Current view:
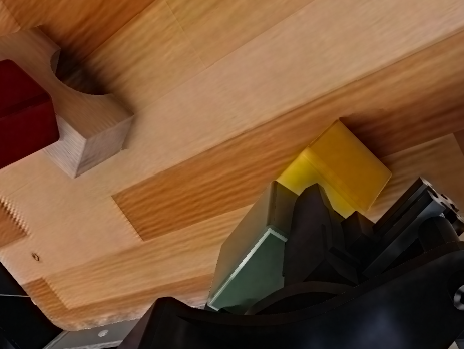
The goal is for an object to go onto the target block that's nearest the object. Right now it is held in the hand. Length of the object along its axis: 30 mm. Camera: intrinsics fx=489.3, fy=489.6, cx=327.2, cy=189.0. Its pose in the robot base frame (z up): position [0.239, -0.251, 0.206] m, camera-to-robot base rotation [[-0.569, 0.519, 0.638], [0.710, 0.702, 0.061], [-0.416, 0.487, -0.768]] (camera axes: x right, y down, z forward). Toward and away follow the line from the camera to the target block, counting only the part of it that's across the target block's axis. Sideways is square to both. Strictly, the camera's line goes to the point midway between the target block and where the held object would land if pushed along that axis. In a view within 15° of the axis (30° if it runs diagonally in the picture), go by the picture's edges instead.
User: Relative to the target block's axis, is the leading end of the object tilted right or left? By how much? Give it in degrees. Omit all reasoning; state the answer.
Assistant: 18.2° left
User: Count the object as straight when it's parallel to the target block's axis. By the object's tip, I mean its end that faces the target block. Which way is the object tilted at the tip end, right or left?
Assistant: Left
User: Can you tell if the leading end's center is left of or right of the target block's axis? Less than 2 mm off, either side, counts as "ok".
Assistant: ok
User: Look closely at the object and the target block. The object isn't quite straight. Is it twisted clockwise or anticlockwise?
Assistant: anticlockwise
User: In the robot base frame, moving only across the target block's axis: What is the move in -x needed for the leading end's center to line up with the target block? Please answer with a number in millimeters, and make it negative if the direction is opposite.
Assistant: -0.3
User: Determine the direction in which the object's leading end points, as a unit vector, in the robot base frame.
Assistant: [0.40, -0.28, -0.87]
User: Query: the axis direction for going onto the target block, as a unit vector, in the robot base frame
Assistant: [0.00, 0.00, -1.00]
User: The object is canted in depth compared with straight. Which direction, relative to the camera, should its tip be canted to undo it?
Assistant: Toward the camera
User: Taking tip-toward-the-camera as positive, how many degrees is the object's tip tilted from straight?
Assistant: -23.3 degrees
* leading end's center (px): (285, 236)
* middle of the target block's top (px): (311, 203)
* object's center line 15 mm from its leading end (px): (284, 262)
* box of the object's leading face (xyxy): [219, 176, 350, 290]
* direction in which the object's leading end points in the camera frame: [-0.06, -0.41, 0.91]
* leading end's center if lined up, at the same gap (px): (283, 235)
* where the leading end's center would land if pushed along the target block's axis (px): (312, 204)
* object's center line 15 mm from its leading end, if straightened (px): (260, 265)
